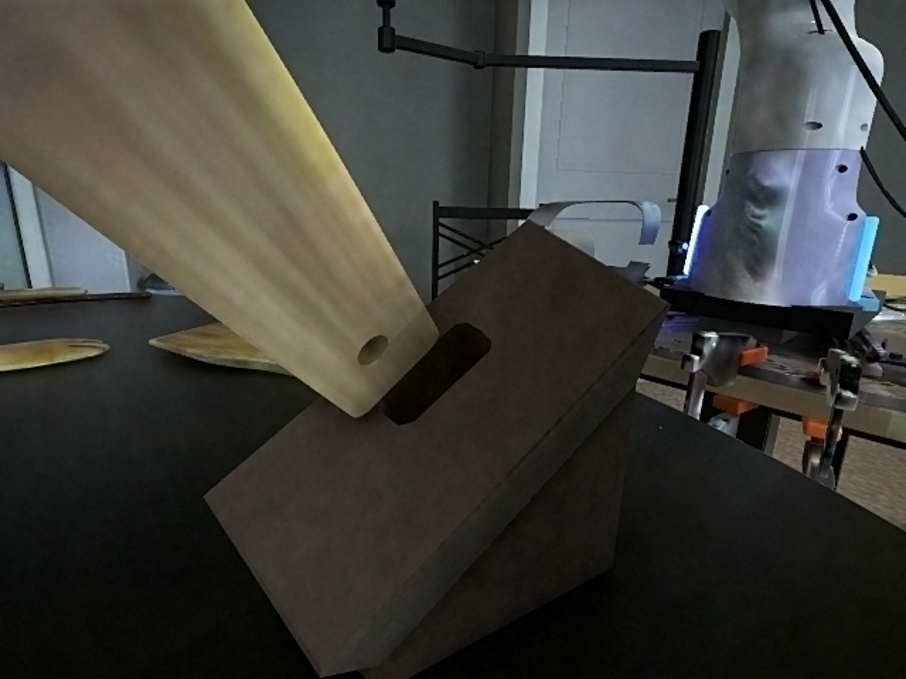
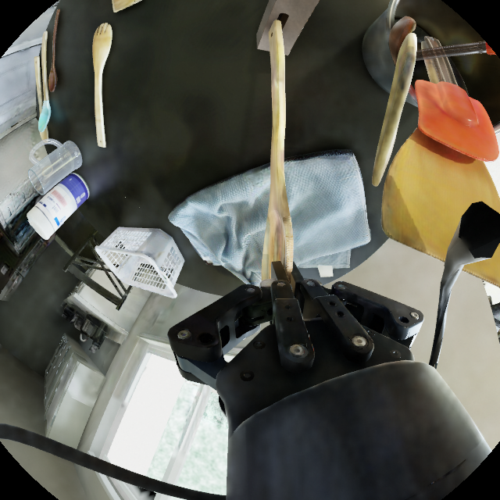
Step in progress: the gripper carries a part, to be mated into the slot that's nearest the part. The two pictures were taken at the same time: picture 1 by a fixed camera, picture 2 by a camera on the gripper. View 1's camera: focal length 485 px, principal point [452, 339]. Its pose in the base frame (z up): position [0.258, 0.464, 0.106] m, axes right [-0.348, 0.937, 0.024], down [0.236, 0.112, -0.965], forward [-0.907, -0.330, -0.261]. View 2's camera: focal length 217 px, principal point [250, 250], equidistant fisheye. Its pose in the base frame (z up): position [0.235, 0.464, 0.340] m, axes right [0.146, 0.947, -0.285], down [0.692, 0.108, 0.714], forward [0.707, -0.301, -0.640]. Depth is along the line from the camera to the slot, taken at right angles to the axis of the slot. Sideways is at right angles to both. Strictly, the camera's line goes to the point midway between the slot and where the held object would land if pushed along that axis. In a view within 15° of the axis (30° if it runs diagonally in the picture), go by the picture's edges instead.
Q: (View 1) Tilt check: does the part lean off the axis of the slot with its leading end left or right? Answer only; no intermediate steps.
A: Right
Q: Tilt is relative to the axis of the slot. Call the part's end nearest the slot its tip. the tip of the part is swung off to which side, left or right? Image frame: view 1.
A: right
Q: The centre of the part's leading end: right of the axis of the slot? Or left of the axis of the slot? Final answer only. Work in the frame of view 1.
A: Left
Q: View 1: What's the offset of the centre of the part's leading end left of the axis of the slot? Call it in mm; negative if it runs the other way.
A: 7.6
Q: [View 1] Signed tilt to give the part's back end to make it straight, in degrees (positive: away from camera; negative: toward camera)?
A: +5°
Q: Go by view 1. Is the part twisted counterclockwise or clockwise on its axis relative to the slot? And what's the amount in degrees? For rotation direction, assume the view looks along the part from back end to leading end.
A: 0 deg
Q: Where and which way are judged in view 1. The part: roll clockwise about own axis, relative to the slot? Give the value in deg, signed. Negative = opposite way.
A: 0
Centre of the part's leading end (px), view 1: [394, 369]
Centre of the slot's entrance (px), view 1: [434, 371]
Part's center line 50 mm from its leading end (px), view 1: [245, 218]
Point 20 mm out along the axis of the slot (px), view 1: [416, 317]
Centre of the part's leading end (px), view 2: [274, 26]
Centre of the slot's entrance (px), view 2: [280, 22]
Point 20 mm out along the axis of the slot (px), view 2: [282, 30]
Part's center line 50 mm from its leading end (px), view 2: [276, 55]
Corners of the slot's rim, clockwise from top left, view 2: [280, 12], [289, 14], [281, 31], [272, 29]
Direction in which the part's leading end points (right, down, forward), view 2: [0.02, -0.99, -0.16]
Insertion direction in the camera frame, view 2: [0.00, -1.00, 0.00]
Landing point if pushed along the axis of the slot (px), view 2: [274, 25]
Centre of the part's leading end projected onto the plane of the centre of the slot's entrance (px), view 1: [396, 375]
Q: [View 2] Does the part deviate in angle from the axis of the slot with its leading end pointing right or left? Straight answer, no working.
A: Right
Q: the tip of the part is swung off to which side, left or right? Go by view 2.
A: right
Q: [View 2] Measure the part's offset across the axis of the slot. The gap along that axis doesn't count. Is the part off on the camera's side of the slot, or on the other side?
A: the other side
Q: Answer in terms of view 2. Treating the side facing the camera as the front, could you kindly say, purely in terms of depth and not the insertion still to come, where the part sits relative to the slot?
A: Behind it
